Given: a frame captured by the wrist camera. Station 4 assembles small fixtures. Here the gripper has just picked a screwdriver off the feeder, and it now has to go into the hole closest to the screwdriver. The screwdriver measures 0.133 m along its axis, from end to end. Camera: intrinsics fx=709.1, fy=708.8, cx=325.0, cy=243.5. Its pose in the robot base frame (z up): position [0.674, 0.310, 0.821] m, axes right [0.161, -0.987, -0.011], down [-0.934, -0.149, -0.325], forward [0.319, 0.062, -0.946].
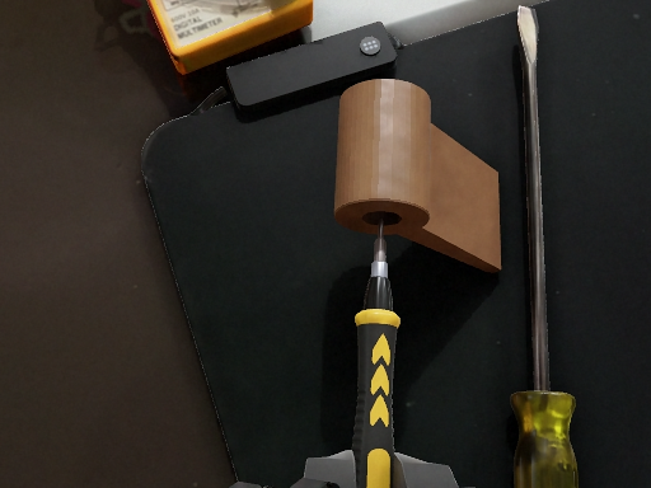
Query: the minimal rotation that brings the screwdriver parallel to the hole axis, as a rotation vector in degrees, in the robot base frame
[0, 1, 0]
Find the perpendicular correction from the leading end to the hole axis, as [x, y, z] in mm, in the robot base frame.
[0.0, -0.3, -2.2]
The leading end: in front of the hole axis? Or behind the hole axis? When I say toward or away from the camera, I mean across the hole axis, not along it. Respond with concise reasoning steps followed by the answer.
Leading end at (381, 216), hole at (381, 218)
Gap along the axis ≈ 0.2 mm
Pushed straight in, it lands at (381, 216)
Its miss has a component of 2.3 px toward the viewer
Scale that way ≈ 1.06 px/mm
Offset = 2.3 / 1.06 = 2.2 mm
Answer: In front
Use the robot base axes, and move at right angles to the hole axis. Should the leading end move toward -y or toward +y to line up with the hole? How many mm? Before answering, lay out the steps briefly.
Move to the right ≈ 0.2 mm, along [0.11, -0.99, 0.05]
Move away from the viewer ≈ 2.2 mm, along [0.01, -0.05, -1.00]
y: 0.2 × -0.99 + 2.2 × -0.05 = -0.3 mm
Answer: -y, 0.3 mm
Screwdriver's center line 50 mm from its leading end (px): (376, 363)
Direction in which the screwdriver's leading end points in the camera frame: [0.06, -0.95, 0.31]
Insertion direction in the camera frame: [0.05, -0.94, 0.32]
